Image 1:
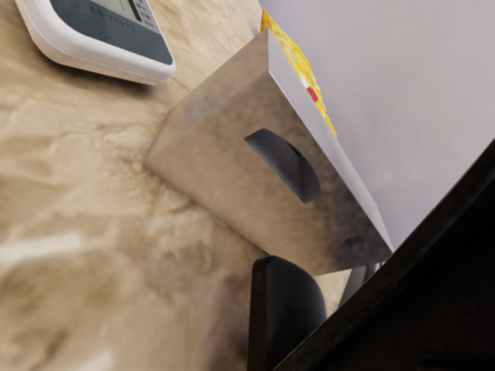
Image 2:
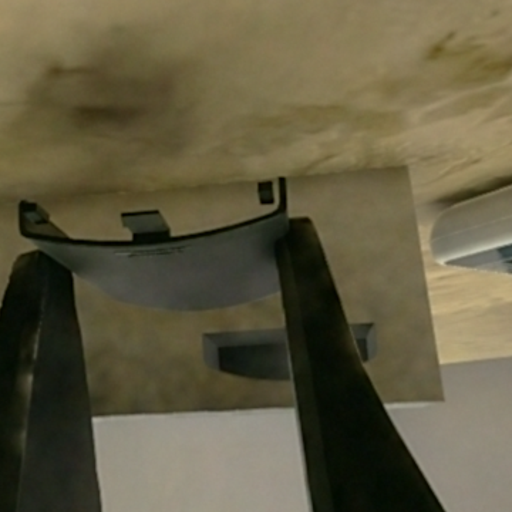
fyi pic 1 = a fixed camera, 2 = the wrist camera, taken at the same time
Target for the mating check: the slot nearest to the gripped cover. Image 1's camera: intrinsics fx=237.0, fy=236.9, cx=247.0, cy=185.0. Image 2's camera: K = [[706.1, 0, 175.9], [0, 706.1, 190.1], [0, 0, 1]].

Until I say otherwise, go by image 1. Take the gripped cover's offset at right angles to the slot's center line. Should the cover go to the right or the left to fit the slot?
It should go to the right.

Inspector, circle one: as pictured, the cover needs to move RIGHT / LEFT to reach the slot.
Right

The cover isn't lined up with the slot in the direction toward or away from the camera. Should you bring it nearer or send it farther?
Nearer
